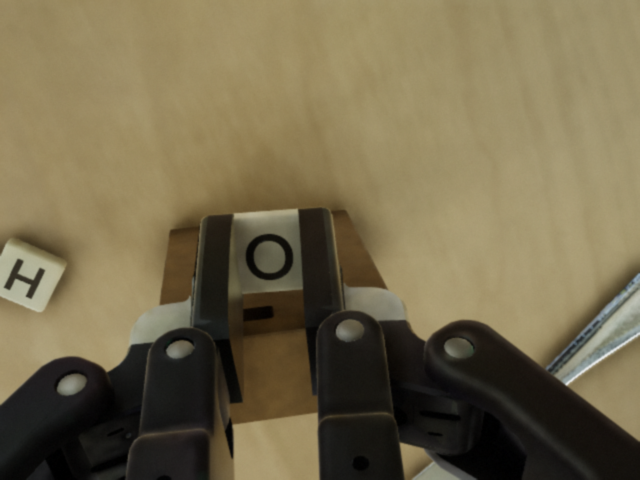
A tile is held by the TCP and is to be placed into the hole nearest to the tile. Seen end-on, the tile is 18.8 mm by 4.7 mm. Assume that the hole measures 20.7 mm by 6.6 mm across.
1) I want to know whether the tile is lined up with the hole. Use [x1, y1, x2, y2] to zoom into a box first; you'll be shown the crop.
[100, 130, 390, 420]
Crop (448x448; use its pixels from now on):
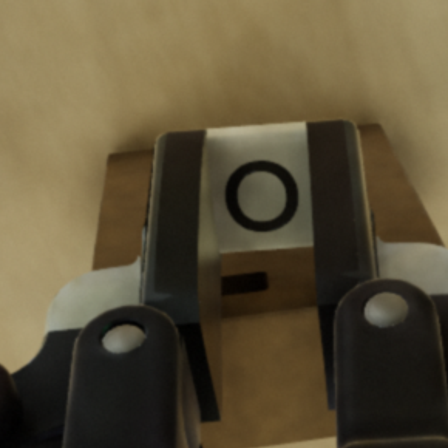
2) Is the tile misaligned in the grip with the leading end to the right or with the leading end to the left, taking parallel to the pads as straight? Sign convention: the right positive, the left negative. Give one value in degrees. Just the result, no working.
0
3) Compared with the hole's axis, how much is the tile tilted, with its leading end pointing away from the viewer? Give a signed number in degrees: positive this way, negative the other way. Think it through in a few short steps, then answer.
If it were straight, the tile would be seen about 65° from end-on
It's seen about 66° from end-on
Its rear end leans 66 - 65 = 1° away from the viewer, so its leading end points toward the viewer
=> -1
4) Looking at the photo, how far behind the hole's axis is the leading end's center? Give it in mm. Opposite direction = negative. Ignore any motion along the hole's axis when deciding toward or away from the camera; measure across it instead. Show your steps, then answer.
Leading end at [266, 245], hole at [202, 288]
Gap along the axis ≈ 7.0 mm
Pushed straight in, it lands at [271, 286]
Its miss has a component of 6.2 px toward the viewer
Scale that way ≈ 2.95 px/mm
Offset = 6.2 / 2.95 = 2.1 mm
=> -2.1
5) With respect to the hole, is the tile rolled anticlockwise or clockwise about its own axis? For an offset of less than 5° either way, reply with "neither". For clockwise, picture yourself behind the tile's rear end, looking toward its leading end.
Clockwise
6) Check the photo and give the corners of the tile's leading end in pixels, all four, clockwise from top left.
[206, 243], [327, 234], [328, 247], [204, 256]
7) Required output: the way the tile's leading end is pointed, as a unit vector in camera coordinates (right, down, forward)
[0.07, 0.93, 0.36]
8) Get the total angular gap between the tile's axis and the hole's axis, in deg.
1°
